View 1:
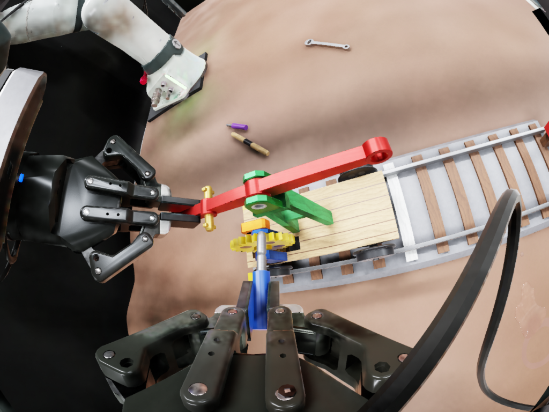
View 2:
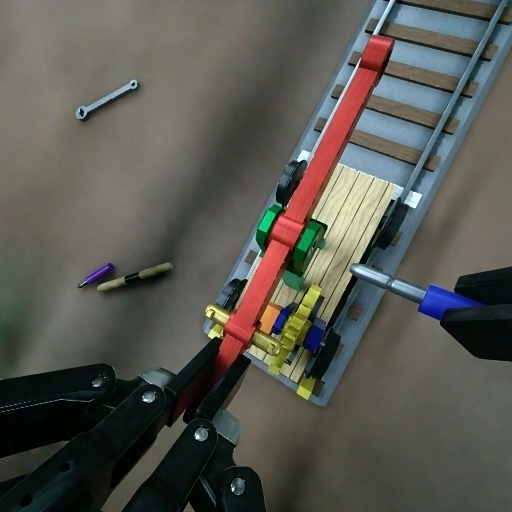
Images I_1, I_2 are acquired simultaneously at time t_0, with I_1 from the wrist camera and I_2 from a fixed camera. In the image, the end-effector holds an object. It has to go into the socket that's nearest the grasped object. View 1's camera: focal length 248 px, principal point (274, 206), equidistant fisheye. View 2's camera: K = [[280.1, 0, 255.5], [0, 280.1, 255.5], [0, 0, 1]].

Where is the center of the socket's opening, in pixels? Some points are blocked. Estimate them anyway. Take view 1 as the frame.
(259, 206)

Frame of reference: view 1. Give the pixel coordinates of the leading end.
(261, 232)

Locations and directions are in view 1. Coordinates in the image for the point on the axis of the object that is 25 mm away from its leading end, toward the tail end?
(261, 264)

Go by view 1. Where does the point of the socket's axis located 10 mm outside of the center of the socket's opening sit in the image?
(260, 218)

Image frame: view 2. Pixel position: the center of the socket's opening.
(313, 246)

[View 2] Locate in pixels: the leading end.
(351, 267)

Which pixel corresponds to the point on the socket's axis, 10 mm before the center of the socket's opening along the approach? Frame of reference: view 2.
(332, 255)

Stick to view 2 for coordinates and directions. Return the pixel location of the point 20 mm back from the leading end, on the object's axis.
(395, 285)

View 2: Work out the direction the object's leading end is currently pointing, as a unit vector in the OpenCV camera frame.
[-0.79, -0.37, 0.49]

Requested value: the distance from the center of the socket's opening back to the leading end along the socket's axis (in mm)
20

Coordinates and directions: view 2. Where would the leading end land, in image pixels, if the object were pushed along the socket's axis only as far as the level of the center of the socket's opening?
(312, 248)

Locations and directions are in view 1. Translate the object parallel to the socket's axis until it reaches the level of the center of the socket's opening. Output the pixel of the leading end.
(258, 207)

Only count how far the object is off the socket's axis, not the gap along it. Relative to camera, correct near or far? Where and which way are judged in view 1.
Near

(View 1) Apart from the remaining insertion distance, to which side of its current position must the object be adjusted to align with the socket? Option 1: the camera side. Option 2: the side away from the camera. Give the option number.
1

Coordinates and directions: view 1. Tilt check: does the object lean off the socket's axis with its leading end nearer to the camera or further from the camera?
further

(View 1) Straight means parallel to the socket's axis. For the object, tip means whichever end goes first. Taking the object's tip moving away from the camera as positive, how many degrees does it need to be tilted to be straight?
-12.8°

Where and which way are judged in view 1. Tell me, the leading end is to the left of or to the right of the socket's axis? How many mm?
0 mm

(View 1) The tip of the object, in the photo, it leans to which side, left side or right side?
right

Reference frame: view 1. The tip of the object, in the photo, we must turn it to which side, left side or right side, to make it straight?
left
